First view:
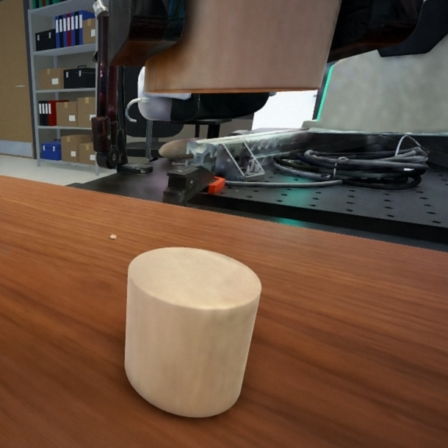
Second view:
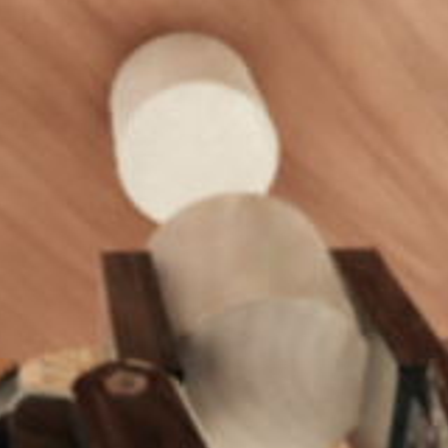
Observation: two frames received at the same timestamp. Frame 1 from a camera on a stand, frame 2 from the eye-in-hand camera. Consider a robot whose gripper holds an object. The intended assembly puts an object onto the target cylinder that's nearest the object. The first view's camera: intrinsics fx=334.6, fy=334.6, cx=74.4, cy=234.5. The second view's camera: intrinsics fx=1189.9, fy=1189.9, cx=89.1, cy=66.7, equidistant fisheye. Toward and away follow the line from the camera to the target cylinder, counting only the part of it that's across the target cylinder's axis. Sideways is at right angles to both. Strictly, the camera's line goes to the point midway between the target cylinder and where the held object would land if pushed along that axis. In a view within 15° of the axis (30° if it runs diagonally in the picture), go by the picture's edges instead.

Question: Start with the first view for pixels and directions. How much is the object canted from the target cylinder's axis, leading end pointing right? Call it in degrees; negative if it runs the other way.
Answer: -1

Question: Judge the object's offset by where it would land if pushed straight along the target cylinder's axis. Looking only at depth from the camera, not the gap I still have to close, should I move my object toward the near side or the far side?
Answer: Toward the far side.

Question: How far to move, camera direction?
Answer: 2.2 mm away from the camera.
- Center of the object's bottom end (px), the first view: [224, 91]
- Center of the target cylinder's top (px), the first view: [191, 271]
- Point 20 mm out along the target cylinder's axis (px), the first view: [201, 186]
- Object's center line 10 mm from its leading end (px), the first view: [233, 27]
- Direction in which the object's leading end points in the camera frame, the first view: [0.01, 0.93, 0.37]
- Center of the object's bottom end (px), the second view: [232, 277]
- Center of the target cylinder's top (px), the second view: [199, 158]
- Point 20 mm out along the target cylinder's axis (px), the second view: [212, 207]
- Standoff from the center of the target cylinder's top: 38.2 mm
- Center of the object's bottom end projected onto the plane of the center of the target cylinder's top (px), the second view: [203, 173]
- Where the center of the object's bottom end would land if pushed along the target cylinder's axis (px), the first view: [200, 277]

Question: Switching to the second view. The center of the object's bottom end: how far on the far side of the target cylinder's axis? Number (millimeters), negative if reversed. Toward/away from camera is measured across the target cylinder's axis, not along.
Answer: 3.0

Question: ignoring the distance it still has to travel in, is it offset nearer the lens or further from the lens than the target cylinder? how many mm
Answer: further from the lens, 3.0 mm
